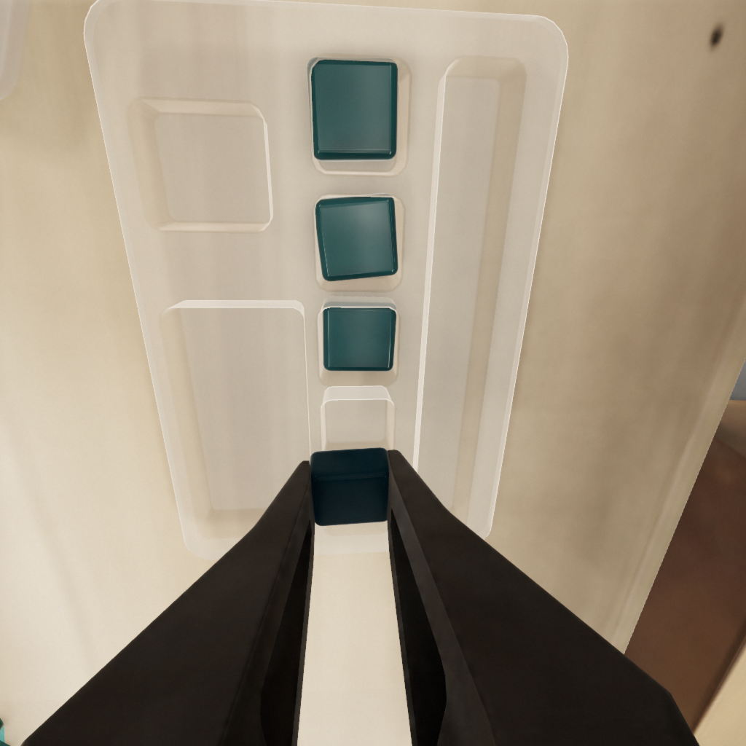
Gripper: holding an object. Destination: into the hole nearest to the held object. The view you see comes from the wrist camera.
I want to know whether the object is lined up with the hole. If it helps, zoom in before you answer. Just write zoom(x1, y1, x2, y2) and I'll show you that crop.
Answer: zoom(290, 350, 470, 530)
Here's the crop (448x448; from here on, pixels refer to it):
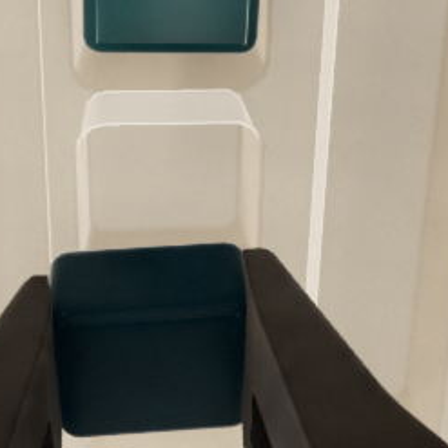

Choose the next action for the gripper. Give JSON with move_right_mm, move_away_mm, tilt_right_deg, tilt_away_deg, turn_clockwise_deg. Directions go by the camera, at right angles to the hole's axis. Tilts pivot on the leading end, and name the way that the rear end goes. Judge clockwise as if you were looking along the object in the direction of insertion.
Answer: {"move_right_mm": 3.0, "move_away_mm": -2.6, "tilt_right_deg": 1, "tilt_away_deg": -11, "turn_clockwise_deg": 3}

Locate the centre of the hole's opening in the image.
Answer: [169, 210]

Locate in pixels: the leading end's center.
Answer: [150, 305]

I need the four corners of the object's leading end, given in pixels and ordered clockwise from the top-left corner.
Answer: [49, 244], [243, 233], [241, 360], [64, 371]

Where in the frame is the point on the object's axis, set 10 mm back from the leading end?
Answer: [153, 379]

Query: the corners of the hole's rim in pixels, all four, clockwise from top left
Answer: [74, 127], [264, 124], [256, 287], [79, 292]

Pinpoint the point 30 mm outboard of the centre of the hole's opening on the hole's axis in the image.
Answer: [184, 374]

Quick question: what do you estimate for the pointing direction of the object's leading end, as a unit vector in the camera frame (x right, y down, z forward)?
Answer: [-0.08, -0.57, 0.82]

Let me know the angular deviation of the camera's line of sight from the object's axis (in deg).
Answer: 47.7°

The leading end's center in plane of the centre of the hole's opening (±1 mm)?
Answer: No

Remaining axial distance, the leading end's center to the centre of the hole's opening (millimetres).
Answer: 15 mm

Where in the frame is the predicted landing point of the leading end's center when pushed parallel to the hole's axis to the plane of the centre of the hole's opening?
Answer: [146, 230]
